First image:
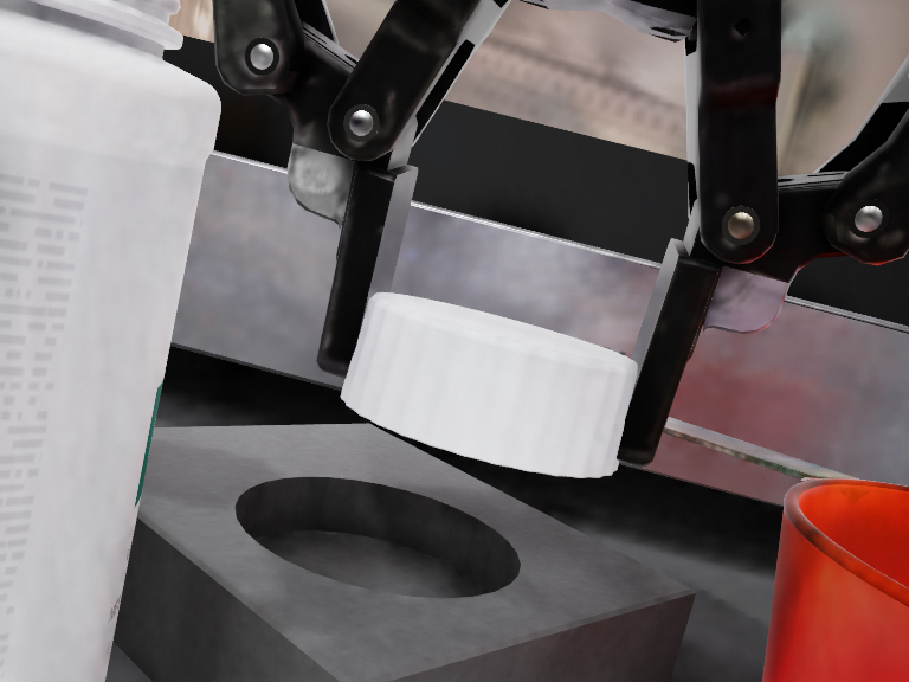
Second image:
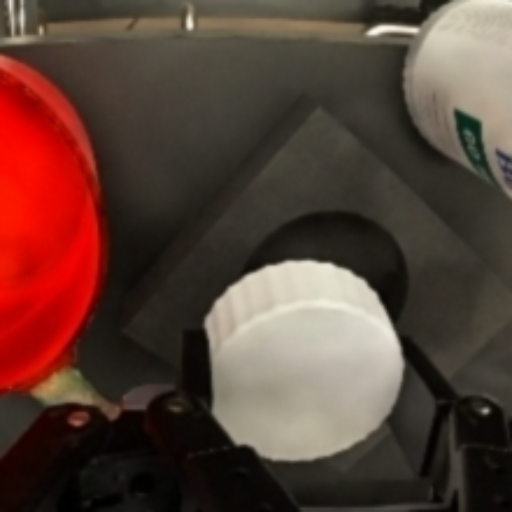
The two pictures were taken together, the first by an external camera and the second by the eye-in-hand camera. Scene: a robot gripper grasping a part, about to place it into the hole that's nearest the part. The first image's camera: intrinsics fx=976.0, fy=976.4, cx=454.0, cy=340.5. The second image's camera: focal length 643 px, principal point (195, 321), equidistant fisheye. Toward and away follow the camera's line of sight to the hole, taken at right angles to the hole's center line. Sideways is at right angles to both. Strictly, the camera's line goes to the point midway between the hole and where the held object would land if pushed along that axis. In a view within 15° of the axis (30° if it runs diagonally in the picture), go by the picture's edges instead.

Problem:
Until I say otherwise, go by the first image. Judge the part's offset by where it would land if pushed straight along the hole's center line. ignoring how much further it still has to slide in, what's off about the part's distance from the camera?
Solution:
it's too far

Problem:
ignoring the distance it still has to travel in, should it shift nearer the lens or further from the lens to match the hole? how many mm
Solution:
nearer the lens, 3 mm

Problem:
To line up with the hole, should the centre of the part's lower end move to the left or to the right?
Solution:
left

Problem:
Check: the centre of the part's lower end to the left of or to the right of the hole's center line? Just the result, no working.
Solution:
right

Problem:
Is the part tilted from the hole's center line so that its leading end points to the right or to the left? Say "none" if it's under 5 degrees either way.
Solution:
none

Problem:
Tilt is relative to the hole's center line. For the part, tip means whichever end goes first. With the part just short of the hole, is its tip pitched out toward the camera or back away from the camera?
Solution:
Out toward the camera

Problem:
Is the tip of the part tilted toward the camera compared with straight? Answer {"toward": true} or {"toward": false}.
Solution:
{"toward": true}

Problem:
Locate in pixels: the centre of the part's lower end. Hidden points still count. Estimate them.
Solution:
(478, 429)

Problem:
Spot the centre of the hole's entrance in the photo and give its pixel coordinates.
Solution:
(380, 530)

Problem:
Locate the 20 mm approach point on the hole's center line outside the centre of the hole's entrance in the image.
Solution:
(404, 425)

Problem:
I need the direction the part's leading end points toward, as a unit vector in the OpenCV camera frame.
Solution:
[-0.25, 0.96, 0.10]

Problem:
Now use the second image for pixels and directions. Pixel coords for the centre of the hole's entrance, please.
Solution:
(325, 293)

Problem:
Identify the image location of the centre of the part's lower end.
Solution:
(295, 345)

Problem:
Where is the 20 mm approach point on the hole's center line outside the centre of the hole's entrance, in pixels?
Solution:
(341, 328)

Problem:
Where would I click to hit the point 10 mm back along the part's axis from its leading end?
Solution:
(301, 367)

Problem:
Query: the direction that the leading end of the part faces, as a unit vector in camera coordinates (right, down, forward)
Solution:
[-0.03, -0.54, 0.84]

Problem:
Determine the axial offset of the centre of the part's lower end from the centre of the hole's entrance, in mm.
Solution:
22

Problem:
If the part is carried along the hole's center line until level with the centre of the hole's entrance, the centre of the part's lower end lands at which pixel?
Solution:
(282, 306)

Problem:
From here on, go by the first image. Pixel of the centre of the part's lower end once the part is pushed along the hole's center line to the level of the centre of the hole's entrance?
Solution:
(450, 540)
